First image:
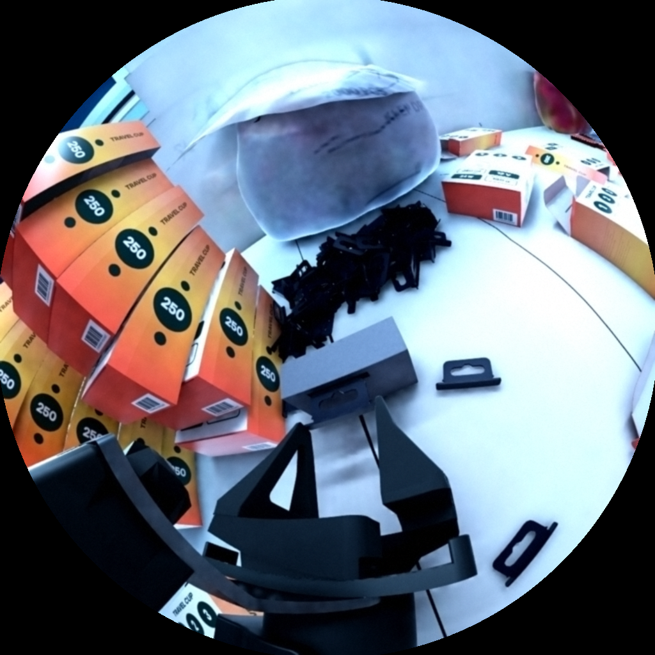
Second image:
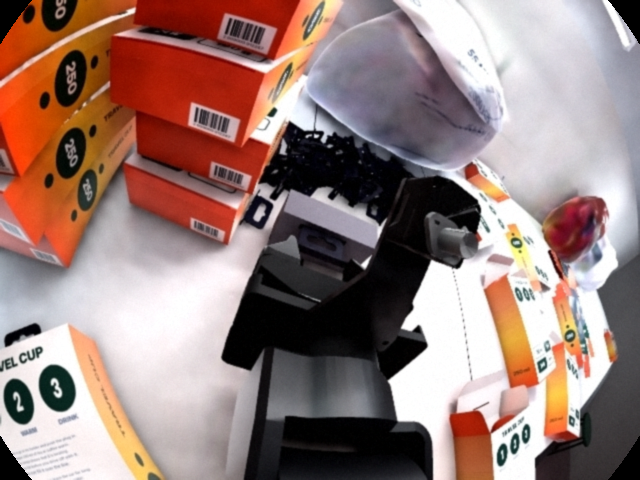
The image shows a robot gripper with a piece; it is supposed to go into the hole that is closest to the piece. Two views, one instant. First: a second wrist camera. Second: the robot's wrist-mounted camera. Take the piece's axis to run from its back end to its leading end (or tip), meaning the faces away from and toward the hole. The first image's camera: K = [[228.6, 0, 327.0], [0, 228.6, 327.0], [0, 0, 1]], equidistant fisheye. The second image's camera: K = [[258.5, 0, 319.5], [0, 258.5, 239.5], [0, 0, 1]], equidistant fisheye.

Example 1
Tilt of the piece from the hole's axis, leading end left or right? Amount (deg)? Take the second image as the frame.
0 degrees
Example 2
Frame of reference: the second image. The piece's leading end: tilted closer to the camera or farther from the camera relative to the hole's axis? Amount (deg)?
farther, 1 degree
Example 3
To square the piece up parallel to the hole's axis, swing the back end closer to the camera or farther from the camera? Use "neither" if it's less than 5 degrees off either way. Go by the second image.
neither
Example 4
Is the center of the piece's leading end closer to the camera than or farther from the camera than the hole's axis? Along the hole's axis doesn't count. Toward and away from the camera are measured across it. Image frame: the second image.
closer
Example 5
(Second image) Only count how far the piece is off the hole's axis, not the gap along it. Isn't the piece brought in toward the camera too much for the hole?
Yes
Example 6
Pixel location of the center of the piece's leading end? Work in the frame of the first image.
(335, 386)
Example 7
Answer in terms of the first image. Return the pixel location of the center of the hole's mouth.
(337, 385)
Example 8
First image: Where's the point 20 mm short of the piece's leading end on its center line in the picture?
(340, 412)
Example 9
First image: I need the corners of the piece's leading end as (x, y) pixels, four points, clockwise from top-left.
(311, 394), (360, 376), (361, 377), (312, 395)
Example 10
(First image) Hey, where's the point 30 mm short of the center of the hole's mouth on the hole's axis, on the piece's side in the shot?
(346, 425)
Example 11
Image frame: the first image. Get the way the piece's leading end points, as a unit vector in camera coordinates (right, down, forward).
[-0.14, -0.71, 0.69]
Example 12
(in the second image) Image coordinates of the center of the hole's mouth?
(322, 235)
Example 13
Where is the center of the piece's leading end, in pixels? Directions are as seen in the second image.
(322, 234)
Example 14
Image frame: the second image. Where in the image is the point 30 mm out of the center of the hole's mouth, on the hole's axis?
(318, 262)
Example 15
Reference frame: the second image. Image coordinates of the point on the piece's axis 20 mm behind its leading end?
(319, 251)
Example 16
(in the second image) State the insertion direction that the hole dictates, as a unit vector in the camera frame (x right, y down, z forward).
[0.13, -0.76, 0.63]
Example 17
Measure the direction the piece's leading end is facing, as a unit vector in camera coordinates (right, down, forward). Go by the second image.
[0.13, -0.75, 0.64]
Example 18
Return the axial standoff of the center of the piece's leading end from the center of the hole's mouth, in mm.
1 mm
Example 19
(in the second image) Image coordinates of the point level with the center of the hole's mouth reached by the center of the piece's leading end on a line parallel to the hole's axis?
(323, 233)
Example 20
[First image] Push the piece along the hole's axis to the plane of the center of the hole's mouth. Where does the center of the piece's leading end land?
(335, 385)
